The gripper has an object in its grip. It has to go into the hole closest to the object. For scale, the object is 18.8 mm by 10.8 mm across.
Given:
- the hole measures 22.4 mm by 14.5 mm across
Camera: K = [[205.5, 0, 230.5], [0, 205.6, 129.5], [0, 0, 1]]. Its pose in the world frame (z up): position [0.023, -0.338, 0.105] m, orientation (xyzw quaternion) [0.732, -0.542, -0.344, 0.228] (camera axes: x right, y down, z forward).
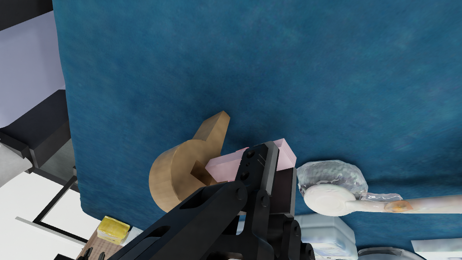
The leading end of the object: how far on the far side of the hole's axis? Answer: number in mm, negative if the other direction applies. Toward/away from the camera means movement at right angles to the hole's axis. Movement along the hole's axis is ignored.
11
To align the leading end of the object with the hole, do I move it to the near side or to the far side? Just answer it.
near side
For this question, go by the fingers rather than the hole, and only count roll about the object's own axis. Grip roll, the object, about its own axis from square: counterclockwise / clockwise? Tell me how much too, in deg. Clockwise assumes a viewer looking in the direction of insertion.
clockwise, 10°
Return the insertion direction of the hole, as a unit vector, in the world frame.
[-0.79, 0.61, 0.00]
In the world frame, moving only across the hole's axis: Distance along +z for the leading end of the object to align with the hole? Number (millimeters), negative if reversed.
7
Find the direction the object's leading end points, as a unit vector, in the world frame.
[-0.78, 0.63, -0.03]
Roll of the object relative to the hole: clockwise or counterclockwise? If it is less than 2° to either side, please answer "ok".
clockwise
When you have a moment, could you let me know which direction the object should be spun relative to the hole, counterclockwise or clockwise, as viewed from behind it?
Counterclockwise
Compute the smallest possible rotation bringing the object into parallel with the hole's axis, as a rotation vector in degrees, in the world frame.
[1, 1, 2]
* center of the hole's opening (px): [202, 173]
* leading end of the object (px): [213, 170]
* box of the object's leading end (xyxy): [204, 159, 222, 182]
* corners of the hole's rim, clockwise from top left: [196, 159], [214, 173], [208, 187], [190, 173]
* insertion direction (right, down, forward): [-0.72, 0.32, 0.62]
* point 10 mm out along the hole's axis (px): [210, 171]
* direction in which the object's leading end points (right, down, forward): [-0.73, 0.28, 0.62]
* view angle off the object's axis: 44°
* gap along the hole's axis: 3 mm
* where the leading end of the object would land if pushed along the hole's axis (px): [211, 171]
